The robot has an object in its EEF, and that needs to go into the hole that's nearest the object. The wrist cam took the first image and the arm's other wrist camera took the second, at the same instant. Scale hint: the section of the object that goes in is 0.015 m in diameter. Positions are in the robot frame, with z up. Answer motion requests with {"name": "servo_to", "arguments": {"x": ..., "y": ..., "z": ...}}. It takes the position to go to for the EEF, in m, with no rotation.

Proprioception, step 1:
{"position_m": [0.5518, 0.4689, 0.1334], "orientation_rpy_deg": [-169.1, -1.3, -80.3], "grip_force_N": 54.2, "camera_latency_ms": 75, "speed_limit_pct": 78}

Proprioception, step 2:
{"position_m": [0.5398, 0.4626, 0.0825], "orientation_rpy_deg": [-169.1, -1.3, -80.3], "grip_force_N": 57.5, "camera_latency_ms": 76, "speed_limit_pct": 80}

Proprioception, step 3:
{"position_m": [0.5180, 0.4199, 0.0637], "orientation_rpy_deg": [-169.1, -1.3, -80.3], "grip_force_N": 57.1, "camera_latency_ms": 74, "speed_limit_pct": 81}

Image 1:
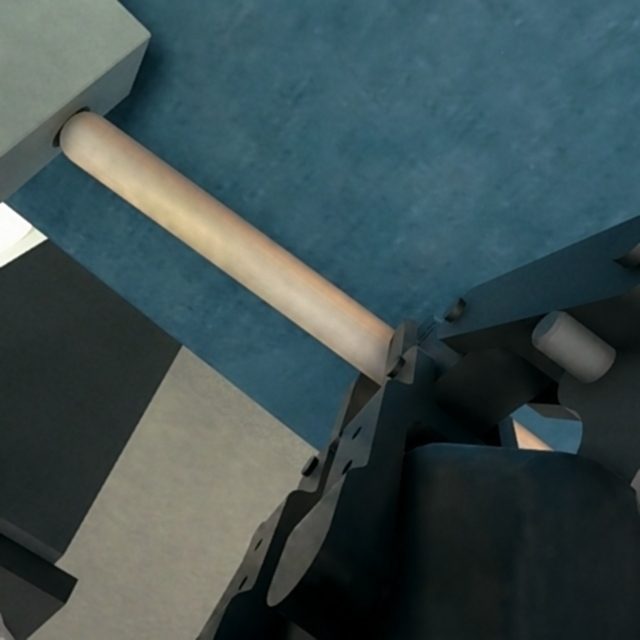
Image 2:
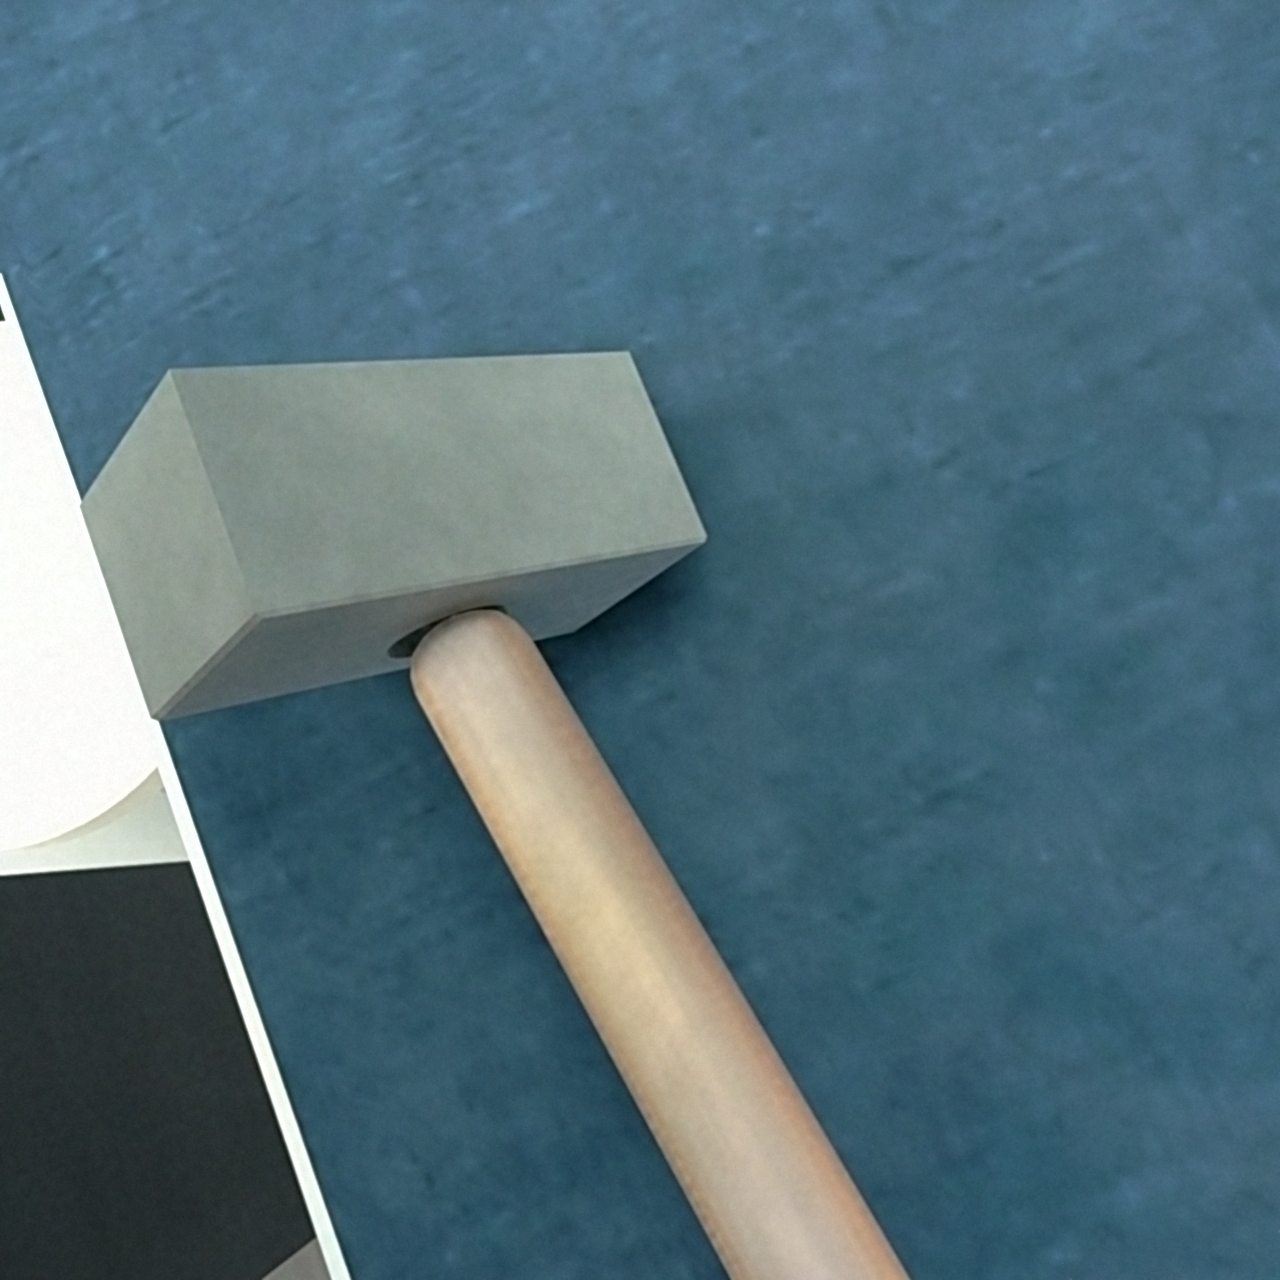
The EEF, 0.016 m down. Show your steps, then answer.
Now at [0.5180, 0.4199, 0.0637]
Move by [0.0000, 0.0000, -0.0160]
x: 0.5180 + 0.0000 = 0.5180
y: 0.4199 + 0.0000 = 0.4199
z: 0.0637 - 0.0160 = 0.0477
So: {"name": "servo_to", "arguments": {"x": 0.5180, "y": 0.4199, "z": 0.0477}}
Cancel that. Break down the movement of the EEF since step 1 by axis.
[-0.0338, -0.0490, -0.0697]
